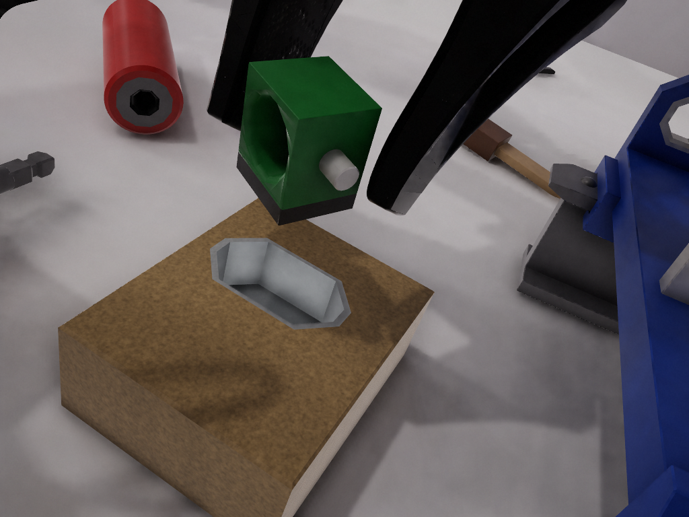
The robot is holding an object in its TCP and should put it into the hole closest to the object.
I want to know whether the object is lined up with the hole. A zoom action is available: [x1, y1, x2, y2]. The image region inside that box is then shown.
[40, 60, 380, 400]
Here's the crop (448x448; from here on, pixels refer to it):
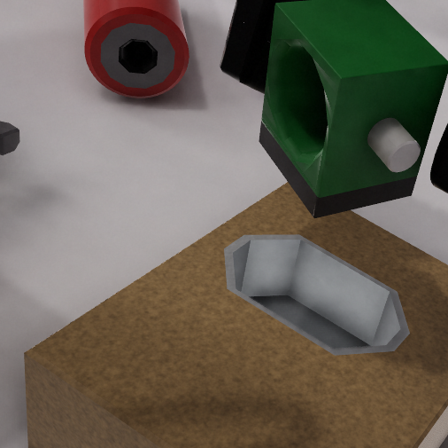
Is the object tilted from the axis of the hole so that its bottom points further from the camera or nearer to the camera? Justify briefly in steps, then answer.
If it were straight, the object would be seen about 58° from end-on
It's seen about 53° from end-on
Its upper end leans 58 - 53 = 5° nearer to the camera, so its bottom points further from the camera
=> further
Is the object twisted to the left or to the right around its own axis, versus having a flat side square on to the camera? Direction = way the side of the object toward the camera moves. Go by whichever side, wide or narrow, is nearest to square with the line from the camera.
right
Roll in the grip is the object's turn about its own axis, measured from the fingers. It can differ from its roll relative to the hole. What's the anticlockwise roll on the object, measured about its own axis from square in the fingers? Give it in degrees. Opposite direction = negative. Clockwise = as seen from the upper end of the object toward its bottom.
-27
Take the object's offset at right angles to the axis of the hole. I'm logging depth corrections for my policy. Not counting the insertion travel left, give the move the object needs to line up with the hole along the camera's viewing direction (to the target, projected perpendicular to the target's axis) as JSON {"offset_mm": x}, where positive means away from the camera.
{"offset_mm": -0.8}
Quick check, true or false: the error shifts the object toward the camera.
False
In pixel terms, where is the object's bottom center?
(334, 169)
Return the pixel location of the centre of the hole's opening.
(315, 290)
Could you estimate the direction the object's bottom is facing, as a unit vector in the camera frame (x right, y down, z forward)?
[-0.22, 0.70, 0.68]
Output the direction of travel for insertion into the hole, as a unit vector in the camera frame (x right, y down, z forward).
[-0.26, 0.75, 0.61]
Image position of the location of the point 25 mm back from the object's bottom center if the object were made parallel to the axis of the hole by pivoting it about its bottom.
(367, 41)
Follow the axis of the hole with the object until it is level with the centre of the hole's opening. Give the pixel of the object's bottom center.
(305, 285)
